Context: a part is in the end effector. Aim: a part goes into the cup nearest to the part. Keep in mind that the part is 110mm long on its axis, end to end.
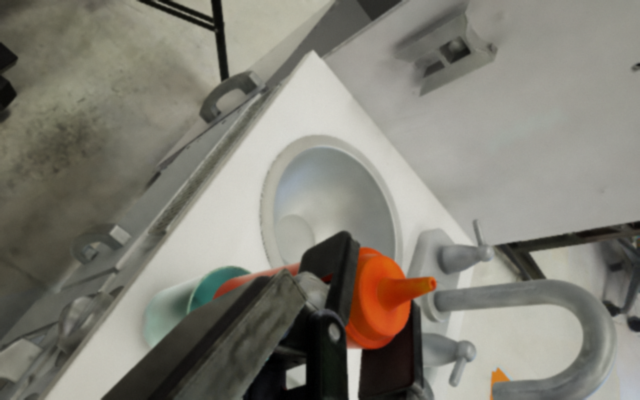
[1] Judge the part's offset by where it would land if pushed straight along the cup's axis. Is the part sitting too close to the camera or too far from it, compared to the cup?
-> Too far

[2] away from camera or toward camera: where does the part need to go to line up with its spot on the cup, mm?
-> toward camera, 2.0 mm

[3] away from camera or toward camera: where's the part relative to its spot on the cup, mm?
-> away from camera, 2.0 mm
